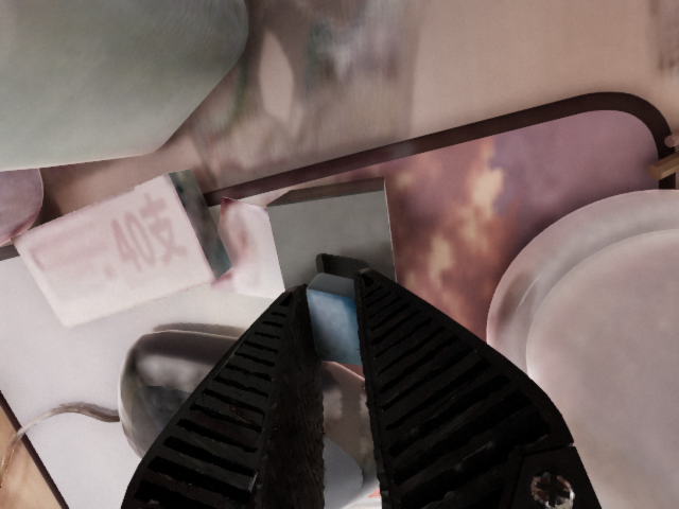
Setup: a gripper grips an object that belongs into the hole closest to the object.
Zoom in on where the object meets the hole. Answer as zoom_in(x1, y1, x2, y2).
zoom_in(260, 210, 400, 350)
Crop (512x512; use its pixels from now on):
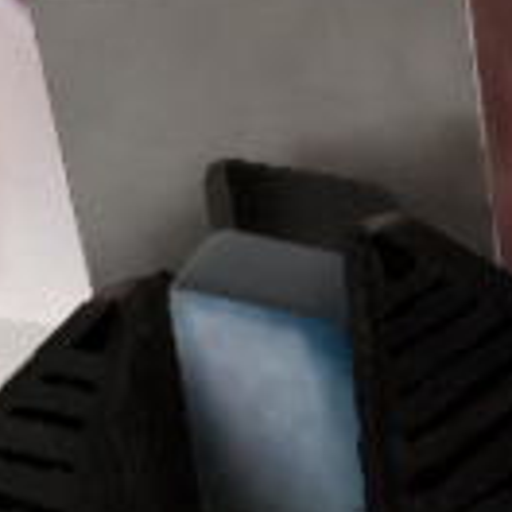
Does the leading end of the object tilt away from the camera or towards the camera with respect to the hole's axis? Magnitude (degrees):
away, 6°
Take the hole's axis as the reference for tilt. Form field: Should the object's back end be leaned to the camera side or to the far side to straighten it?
The back end should be leaned 6° to the far side.
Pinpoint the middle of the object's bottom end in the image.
(311, 351)
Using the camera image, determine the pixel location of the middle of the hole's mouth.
(323, 293)
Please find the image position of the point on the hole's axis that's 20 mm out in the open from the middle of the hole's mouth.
(298, 409)
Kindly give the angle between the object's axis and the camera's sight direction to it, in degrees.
21°
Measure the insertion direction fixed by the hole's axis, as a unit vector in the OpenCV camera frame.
[0.11, -0.31, 0.94]
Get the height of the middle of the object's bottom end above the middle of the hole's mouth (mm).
10.9 mm
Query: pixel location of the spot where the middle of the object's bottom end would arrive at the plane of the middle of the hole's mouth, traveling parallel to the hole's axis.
(324, 293)
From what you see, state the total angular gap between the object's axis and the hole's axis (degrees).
7°
